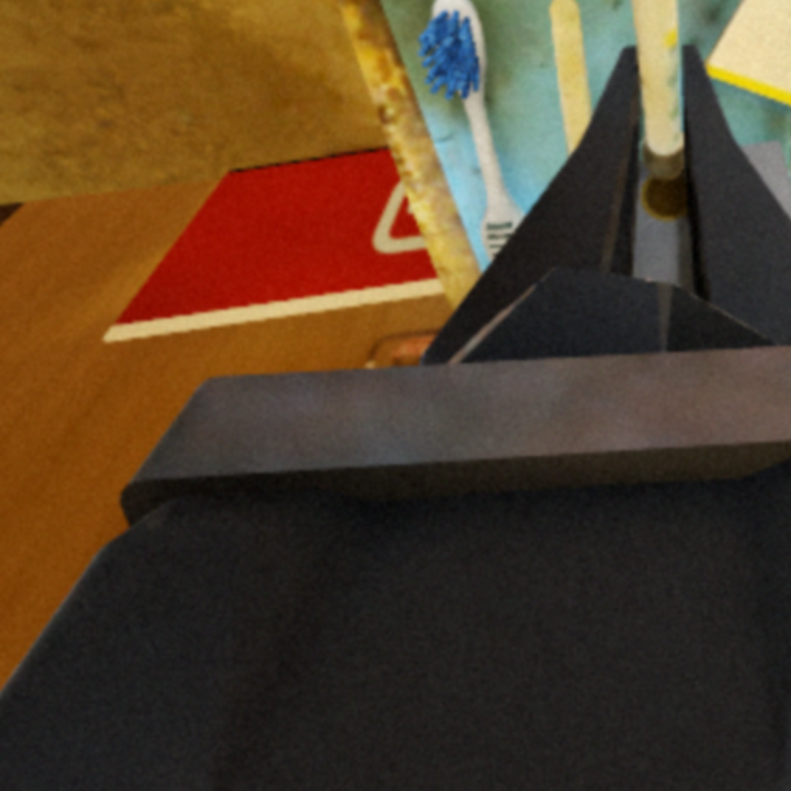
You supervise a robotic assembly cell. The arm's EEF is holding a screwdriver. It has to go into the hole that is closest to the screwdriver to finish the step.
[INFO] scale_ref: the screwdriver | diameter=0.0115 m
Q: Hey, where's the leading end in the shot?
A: (665, 164)
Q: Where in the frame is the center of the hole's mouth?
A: (669, 193)
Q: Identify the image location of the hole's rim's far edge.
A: (667, 171)
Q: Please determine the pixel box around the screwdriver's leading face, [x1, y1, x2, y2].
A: [646, 147, 684, 182]
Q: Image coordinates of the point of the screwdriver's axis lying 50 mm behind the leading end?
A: (657, 51)
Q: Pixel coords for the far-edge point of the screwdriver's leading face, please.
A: (663, 147)
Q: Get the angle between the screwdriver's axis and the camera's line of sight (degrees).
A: 26°
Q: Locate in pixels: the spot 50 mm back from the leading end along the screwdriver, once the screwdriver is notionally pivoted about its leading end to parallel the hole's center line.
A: (653, 35)
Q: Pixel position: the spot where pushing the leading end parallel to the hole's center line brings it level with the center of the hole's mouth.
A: (666, 172)
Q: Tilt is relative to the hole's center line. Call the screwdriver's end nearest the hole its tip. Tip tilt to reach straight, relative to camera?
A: 5° toward the camera.
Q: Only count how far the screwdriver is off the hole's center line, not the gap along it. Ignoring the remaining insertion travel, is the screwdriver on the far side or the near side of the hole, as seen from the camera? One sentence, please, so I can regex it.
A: It is on the far side.
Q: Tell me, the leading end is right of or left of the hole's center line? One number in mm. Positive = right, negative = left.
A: -0.3
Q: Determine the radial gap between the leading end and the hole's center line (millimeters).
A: 6.2 mm
